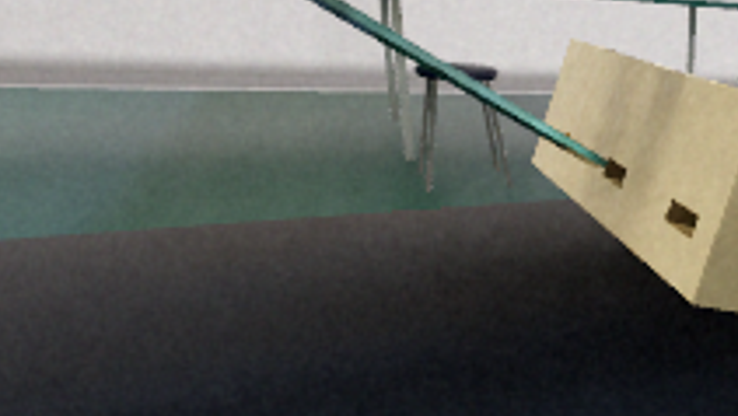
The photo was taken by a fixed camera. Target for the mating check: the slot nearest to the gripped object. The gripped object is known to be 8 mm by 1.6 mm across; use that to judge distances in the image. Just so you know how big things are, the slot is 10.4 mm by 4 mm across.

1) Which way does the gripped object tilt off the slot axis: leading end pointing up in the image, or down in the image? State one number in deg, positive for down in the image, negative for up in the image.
15
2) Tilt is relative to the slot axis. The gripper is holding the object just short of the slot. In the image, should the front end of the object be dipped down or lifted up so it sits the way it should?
up
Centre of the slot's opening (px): (614, 172)
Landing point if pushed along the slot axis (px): (612, 167)
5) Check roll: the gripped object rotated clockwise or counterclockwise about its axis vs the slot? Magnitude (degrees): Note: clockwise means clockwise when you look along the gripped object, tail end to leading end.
Hard to tell from this view: probably between 1 degree clockwise and 39 degrees counterclockwise. A closer look or another angle would help.
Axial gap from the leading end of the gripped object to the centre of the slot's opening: 2.8 mm
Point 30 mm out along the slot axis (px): (450, 126)
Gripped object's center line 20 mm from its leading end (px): (504, 107)
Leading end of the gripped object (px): (599, 163)
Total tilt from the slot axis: 15 degrees
